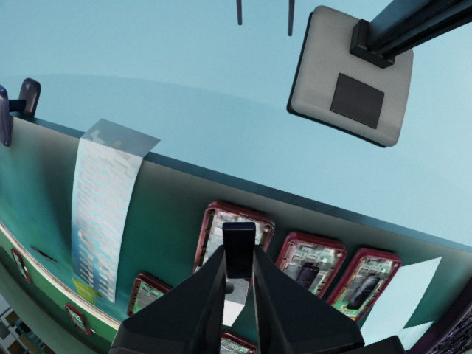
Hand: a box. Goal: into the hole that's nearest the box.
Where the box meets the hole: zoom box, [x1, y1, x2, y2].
[180, 200, 310, 330]
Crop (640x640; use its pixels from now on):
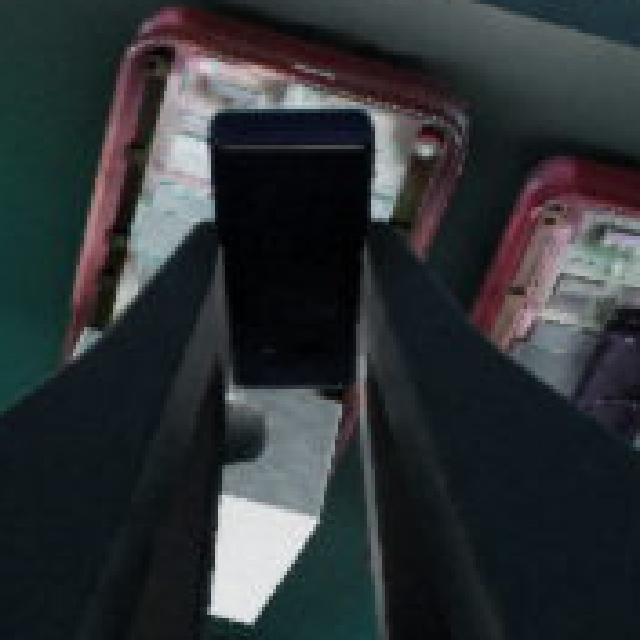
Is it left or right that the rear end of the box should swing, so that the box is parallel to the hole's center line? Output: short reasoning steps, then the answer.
Leading end at [294, 375]
30 mm back along its center line: [292, 228]
If it were straight, that would be at [354, 232]
The difference has a component of 59.5 px left
At about 9.47 px/mm, that's 59.5 / 9.47 = 6.3 mm
Its rear end leans asin(6.3 / 30) = 12° that way, so its leading end points right
Final answer: Right
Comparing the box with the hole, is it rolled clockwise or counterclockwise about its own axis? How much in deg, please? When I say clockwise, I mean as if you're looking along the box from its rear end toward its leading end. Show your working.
Across its leading end, its midline runs from [230, 375] to [357, 374]
Matched to the hole, that would run from [232, 365] to [356, 384]
So it's rolled about 12° counterclockwise
Final answer: 12° counterclockwise
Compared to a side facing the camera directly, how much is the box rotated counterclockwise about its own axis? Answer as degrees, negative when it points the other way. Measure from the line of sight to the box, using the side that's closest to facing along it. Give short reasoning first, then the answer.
Across its leading end, its midline runs from [230, 375] to [357, 374]
Square to the camera, that would run from [230, 375] to [357, 374]
So it's rolled about 0°
Final answer: 0
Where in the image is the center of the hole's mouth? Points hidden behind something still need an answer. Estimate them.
[192, 418]
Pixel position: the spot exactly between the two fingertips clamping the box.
[293, 261]
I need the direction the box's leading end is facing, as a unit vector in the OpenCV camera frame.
[0.02, 0.85, 0.52]
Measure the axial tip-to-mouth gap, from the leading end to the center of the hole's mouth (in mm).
15.9
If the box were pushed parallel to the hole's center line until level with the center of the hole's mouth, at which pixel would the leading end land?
[269, 431]
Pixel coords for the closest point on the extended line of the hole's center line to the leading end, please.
[210, 361]
